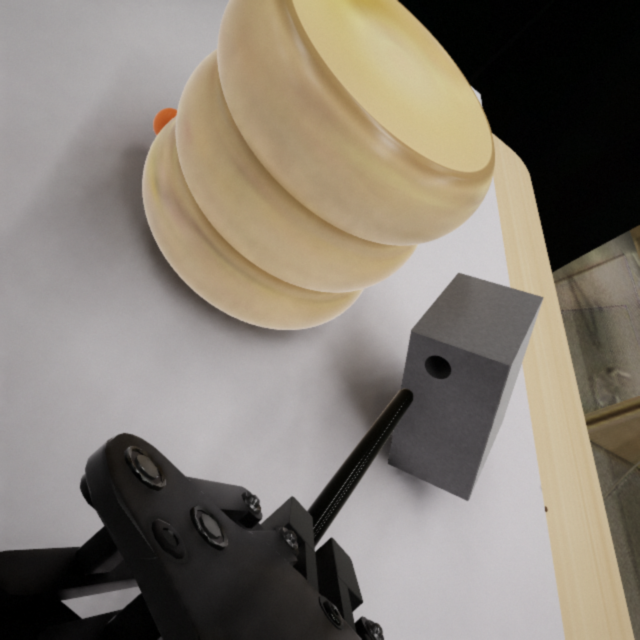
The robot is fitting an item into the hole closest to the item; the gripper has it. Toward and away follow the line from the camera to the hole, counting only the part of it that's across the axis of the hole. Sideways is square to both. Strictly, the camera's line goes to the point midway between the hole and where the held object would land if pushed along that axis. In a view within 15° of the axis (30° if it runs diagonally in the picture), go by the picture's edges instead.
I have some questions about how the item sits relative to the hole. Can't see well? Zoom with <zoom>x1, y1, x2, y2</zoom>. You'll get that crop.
<zoom>380, 340, 490, 450</zoom>
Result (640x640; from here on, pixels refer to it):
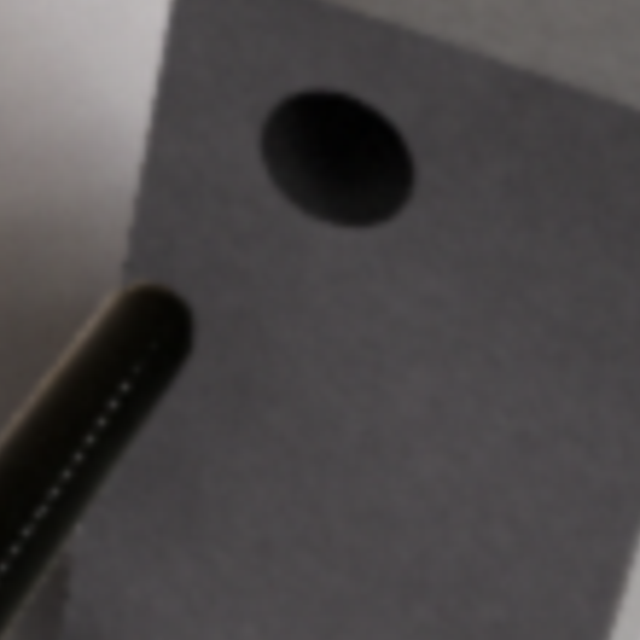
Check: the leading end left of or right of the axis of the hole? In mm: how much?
3.4 mm left
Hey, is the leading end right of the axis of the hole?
no
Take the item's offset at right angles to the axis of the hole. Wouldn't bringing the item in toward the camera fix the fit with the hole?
Yes
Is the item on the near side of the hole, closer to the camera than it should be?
No
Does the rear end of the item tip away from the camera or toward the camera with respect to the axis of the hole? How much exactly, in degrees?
0.5 degrees toward
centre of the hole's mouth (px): (336, 159)
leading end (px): (165, 304)
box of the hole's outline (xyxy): [260, 90, 414, 227]
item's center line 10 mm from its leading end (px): (96, 402)
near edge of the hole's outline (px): (372, 107)
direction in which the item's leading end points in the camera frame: [0.51, -0.44, 0.74]
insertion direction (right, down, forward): [0.51, -0.45, 0.73]
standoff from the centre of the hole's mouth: 15.6 mm
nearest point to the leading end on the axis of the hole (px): (242, 300)
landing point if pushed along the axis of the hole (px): (262, 166)
